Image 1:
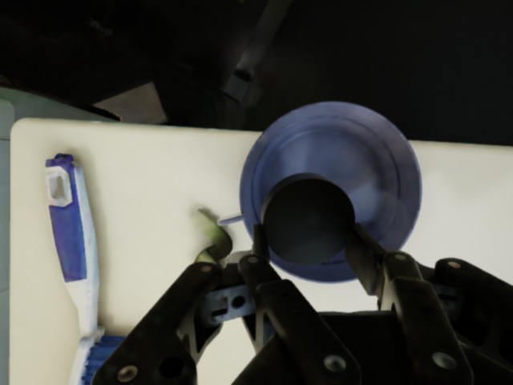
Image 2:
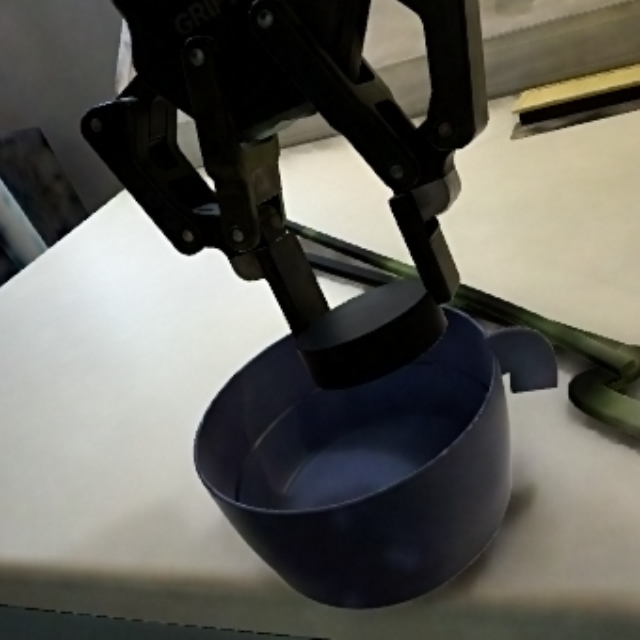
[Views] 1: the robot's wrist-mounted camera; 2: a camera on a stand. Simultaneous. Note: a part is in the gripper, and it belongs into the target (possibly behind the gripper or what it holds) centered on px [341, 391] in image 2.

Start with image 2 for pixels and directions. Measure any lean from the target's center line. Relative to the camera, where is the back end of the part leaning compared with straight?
Away from the camera
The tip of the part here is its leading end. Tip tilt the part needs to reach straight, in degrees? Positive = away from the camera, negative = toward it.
+14°
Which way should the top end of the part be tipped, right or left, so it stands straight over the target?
It should be tipped right.
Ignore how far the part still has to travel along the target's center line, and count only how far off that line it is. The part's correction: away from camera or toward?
Toward the camera.
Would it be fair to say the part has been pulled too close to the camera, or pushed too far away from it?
pushed
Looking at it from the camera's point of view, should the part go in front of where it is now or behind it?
front
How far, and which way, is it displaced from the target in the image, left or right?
17.2 mm right
